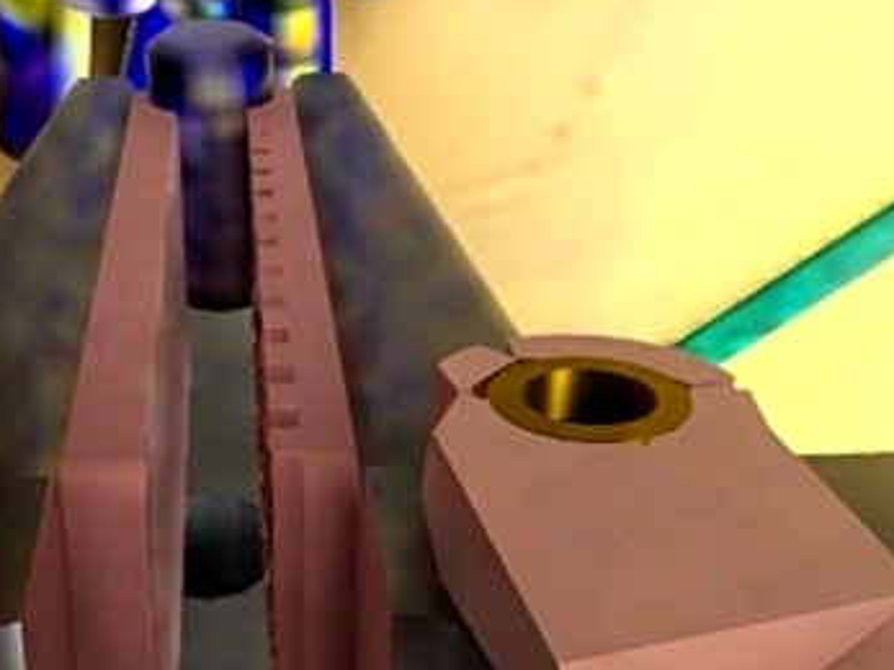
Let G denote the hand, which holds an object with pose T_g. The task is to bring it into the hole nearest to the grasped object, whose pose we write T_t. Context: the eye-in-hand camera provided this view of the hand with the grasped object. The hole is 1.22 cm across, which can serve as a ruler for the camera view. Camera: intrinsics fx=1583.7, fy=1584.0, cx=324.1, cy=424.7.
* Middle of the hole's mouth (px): (208, 544)
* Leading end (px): (221, 290)
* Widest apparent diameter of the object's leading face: 117 px
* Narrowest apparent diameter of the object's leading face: 54 px
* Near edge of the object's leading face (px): (223, 318)
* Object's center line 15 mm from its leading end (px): (210, 85)
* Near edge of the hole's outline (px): (210, 599)
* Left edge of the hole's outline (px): (133, 548)
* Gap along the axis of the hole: 27.3 mm
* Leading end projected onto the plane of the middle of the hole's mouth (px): (232, 557)
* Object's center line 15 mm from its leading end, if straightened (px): (213, 103)
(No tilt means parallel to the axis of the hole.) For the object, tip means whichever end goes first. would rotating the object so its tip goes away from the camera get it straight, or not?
yes
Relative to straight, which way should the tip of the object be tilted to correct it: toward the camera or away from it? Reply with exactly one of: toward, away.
away
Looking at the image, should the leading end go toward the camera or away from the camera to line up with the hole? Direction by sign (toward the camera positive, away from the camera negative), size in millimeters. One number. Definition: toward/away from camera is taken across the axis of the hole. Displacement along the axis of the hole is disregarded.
-1.6
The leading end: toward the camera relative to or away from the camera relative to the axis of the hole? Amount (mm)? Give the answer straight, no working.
Toward, 1.6 mm
